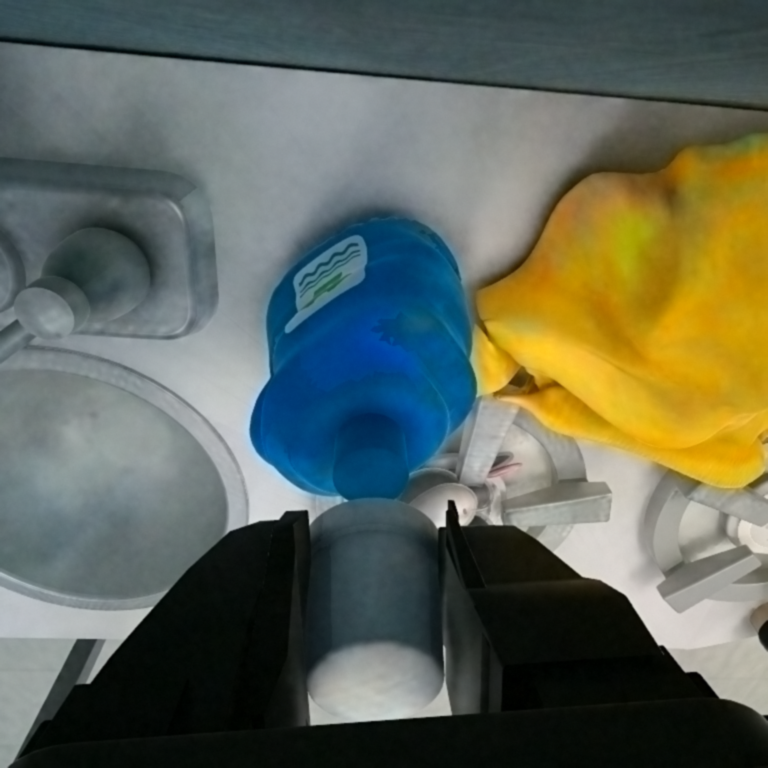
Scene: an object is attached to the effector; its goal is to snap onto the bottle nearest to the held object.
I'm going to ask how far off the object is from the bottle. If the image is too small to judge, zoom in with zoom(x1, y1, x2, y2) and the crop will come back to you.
zoom(160, 400, 520, 760)
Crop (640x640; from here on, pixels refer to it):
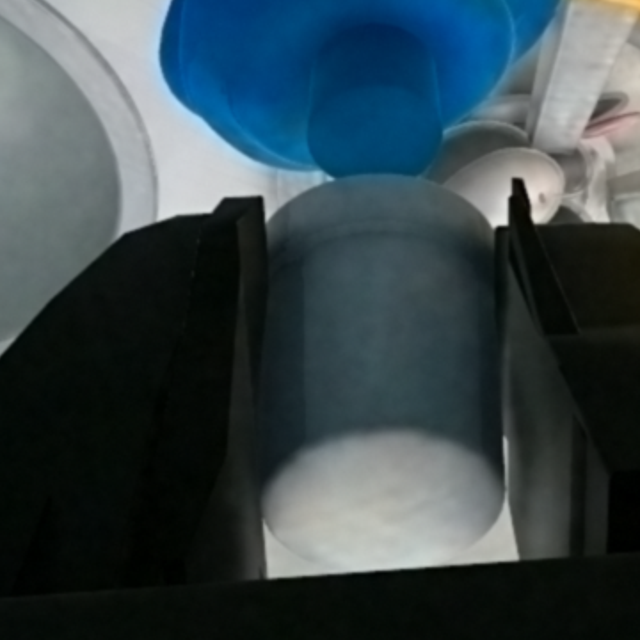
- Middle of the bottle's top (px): (374, 140)
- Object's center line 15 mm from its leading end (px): (380, 402)
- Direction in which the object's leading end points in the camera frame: [-0.04, -0.48, 0.88]
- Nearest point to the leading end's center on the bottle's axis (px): (377, 247)
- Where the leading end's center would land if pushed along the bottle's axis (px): (373, 158)
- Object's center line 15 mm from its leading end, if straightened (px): (379, 404)
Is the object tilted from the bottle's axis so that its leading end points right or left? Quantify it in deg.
0°
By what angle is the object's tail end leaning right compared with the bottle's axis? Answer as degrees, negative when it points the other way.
0
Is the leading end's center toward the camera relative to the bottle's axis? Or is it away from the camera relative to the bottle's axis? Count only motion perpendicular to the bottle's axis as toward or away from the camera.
Away
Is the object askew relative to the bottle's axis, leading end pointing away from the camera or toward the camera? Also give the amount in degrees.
Away, 1°
